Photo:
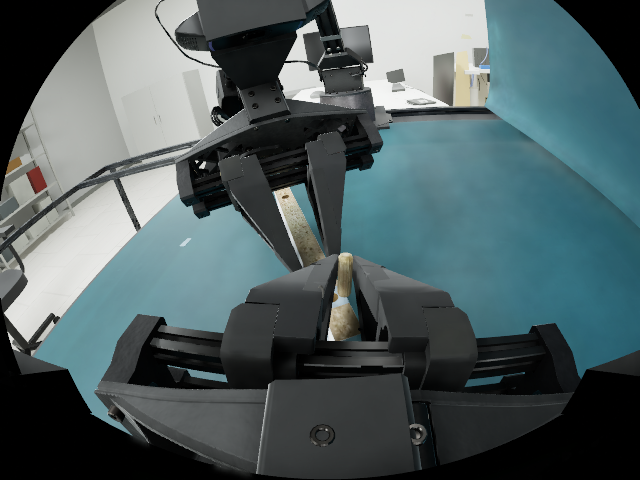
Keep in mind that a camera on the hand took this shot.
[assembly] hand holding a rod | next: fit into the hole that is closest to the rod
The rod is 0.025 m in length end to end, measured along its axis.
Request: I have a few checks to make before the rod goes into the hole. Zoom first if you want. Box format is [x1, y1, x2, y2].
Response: [290, 240, 390, 340]
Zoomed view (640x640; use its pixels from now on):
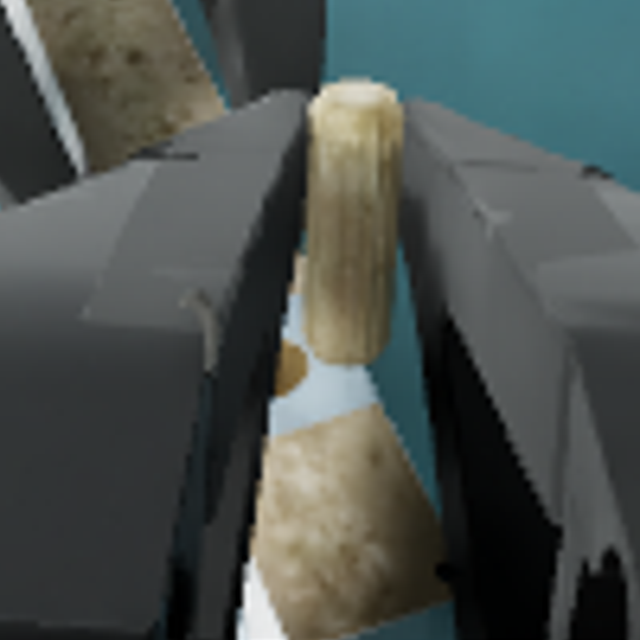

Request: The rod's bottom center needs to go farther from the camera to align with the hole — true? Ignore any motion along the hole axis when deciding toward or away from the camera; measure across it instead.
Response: Yes

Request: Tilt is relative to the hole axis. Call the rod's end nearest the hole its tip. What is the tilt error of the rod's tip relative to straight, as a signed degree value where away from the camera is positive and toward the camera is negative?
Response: -12°

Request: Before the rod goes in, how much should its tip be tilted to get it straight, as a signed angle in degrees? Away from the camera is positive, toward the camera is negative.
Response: +12°

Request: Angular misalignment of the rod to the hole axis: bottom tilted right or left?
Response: Left

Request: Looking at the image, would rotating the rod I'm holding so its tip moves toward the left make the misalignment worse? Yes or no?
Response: Yes
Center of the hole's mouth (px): (266, 369)
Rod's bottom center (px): (345, 349)
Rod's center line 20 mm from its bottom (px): (355, 147)
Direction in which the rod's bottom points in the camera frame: [-0.01, 0.93, 0.36]
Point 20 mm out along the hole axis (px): (233, 205)
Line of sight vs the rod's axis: 59°
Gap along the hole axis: 4.7 mm
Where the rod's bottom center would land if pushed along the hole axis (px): (351, 386)
